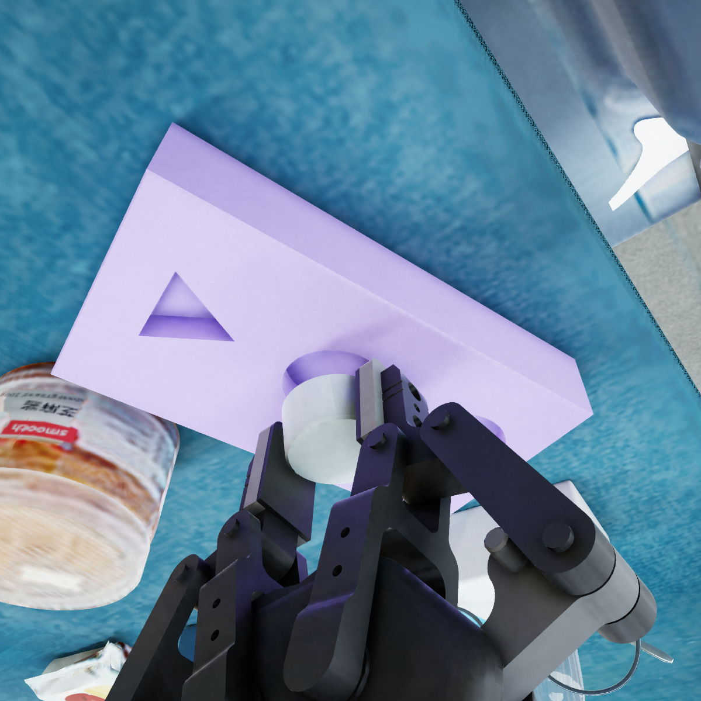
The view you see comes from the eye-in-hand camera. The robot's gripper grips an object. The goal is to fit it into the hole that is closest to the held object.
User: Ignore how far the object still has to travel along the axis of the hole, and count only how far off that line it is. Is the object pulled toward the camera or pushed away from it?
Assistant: pulled

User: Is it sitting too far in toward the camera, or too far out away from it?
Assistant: Too far in toward the camera

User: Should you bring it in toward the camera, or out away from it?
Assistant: Out away from it

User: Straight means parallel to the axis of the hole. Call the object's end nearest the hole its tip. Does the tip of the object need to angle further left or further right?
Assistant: Further right

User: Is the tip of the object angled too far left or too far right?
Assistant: Too far left

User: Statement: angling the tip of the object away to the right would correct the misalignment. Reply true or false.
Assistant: true
